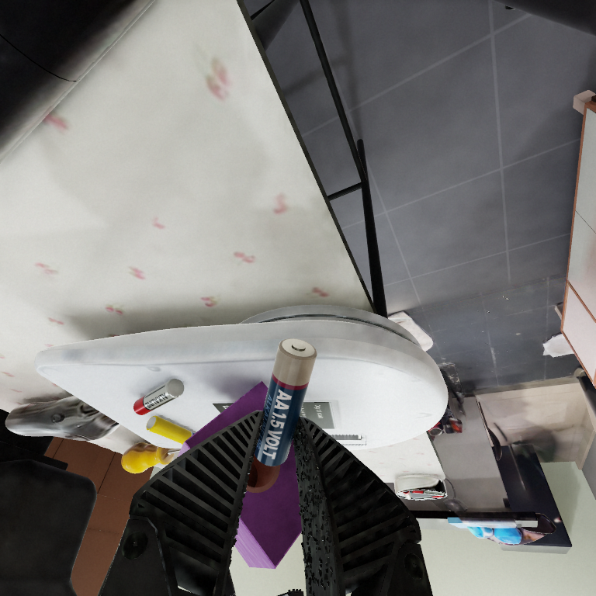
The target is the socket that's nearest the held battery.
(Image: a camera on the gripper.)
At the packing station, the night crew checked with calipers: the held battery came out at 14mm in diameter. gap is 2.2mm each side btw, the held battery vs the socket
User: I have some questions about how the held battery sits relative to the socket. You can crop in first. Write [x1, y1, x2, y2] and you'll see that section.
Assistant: [140, 290, 380, 530]
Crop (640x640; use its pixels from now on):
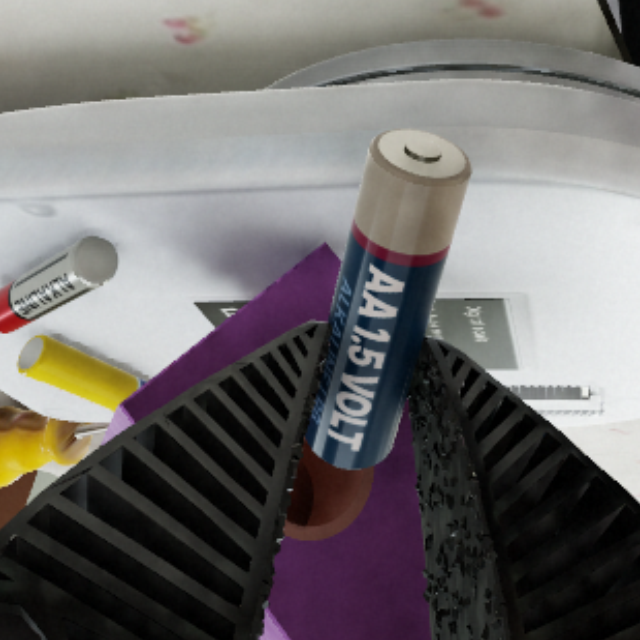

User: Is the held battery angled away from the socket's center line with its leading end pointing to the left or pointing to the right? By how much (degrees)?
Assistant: 6° right

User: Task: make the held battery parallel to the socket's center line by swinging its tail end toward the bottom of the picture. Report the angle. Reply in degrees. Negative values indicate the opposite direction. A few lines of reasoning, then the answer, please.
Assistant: Leading end at (348, 433)
50 mm back along its center line: (423, 148)
If it were straight, that would be at (492, 322)
The difference has a component of 188.2 px toward the top of the picture
At about 7.7 px/mm, that's 188.2 / 7.7 = 24.4 mm
Its tail end leans asin(24.4 / 50) = 29° that way, so its leading end points toward the bottom of the picture
Answer: 29
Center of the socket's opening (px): (312, 463)
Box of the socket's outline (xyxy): [257, 404, 363, 526]
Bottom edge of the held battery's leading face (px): (350, 473)
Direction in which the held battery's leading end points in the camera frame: [-0.23, 0.92, 0.33]
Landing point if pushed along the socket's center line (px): (310, 461)
